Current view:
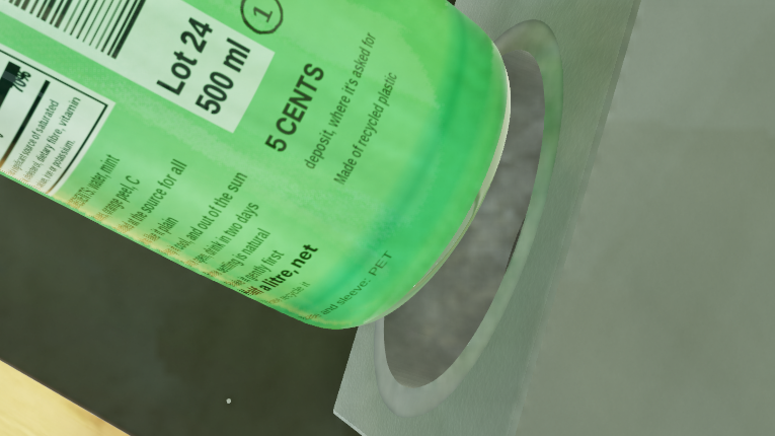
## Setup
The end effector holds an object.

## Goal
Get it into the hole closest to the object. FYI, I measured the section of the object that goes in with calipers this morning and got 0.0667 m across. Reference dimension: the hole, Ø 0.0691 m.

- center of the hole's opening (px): (452, 220)
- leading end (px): (411, 192)
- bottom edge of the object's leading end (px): (341, 322)
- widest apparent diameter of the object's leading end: 301 px
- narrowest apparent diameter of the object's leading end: 127 px
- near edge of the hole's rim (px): (517, 244)
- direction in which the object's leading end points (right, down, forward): [0.80, 0.41, 0.43]
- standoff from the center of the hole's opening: 8.7 mm
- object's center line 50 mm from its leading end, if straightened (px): (168, 107)
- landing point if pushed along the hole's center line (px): (450, 205)

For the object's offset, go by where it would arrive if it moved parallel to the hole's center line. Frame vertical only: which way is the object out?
Toward the top

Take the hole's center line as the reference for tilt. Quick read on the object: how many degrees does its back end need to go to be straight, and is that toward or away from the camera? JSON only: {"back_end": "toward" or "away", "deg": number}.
{"back_end": "away", "deg": 10}

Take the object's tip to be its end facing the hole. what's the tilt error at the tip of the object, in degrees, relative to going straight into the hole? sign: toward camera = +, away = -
-10°

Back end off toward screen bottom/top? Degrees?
Toward screen top, 10°

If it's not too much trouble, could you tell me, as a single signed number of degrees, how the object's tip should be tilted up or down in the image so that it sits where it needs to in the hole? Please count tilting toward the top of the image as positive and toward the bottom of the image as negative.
+10°

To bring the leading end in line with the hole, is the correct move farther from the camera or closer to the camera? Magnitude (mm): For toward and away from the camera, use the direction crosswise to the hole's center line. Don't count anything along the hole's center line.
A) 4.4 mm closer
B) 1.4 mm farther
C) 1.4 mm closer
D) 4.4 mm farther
A
